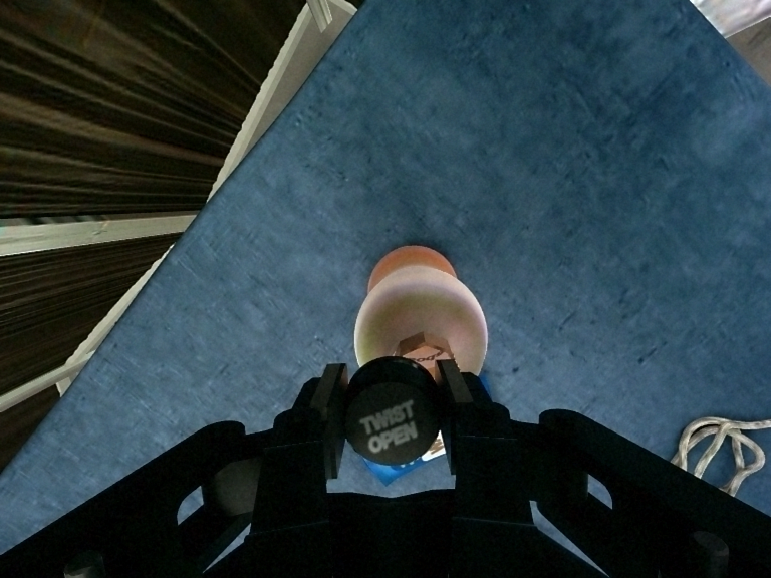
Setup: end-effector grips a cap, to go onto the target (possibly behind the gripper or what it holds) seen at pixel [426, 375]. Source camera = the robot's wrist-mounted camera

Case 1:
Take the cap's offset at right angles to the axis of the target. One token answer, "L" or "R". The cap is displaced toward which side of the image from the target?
L
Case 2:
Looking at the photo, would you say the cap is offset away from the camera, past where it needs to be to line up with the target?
Yes
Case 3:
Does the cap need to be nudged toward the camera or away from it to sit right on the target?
Toward it
